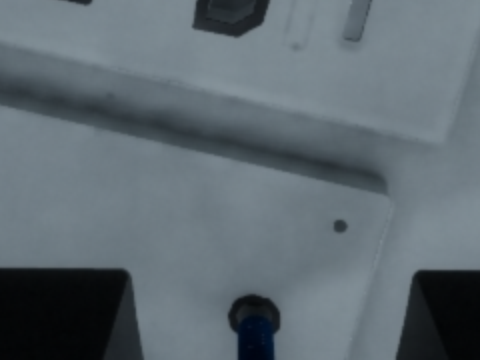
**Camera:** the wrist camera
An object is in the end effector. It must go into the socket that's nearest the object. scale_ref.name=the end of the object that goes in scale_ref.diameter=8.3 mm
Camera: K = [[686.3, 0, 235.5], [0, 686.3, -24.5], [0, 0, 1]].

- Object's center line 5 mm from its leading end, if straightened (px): [254, 344]
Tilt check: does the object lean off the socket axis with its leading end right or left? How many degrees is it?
1° left
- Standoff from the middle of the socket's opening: 0.006 m
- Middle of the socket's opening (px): [254, 318]
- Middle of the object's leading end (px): [255, 328]
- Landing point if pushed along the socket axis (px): [255, 311]
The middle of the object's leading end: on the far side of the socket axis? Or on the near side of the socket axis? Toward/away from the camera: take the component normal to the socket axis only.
Near side
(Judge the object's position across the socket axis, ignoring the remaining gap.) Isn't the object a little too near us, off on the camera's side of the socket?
Yes
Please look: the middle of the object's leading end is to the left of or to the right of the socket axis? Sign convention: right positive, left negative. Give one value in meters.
0.000
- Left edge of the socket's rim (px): [236, 317]
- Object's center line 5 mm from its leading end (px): [255, 343]
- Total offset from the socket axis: 0.002 m
